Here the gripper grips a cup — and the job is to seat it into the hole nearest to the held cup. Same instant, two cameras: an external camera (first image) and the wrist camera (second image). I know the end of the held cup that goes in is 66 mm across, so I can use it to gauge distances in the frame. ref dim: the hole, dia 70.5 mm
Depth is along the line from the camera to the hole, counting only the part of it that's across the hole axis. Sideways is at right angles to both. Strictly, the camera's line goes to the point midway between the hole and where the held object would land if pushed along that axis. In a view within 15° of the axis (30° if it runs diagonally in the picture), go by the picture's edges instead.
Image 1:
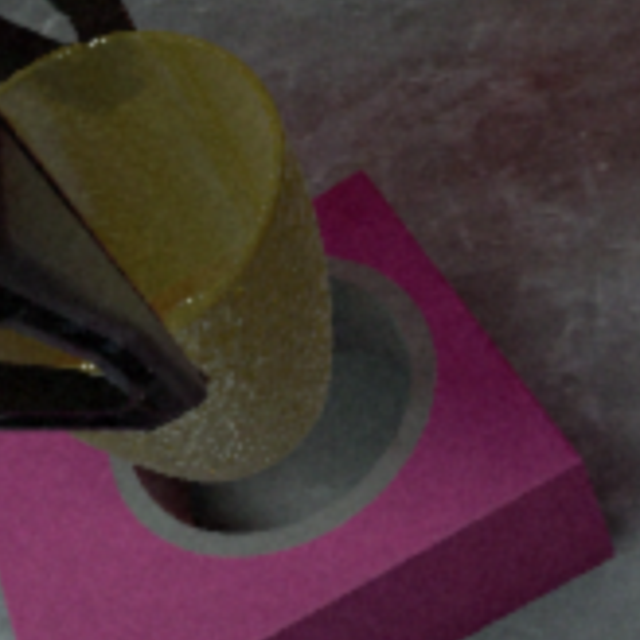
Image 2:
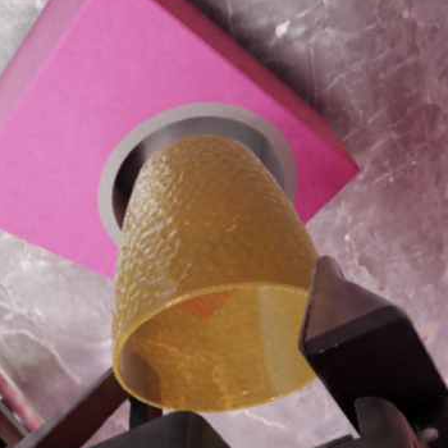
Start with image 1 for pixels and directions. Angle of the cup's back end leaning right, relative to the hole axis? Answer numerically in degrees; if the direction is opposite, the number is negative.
1

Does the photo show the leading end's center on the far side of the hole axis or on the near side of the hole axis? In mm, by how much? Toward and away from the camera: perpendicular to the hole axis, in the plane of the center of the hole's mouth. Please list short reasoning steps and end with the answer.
Image 1: leading end at (226, 384), hole at (262, 396)
Image 2: leading end at (200, 185), hole at (201, 197)
Let g be the gap along the axis, d the offset away from image 1's camera, and s the offset to the right in image 1
s ≈ -5.0 mm
In image 1 it looks 7.1 mm out along the axis: 0.63 g + 0.77 d + 0.01 s = 7.1
In image 2 it looks -4.3 mm out along the axis: 0.59 g - 0.54 d + 0.6 s = -4.3
Solving: g = 3.6 mm, d = 6.3 mm
So: far side, 6.3 mm

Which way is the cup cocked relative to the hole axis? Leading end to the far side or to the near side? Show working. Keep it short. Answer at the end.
If it were straight, the cup would be seen about 41° from end-on
It's seen about 32° from end-on
Its back end leans 41 - 32 = 9° to the near side, so its leading end points to the far side
So: far side
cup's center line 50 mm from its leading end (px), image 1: (147, 276)
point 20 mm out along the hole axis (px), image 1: (228, 350)
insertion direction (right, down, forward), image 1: [0.43, 0.50, 0.75]
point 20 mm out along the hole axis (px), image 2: (211, 227)
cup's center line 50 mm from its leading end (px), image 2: (218, 284)
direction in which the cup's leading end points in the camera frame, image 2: [-0.16, -0.78, 0.60]
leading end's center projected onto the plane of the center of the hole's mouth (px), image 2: (199, 180)
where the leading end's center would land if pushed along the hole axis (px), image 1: (233, 392)
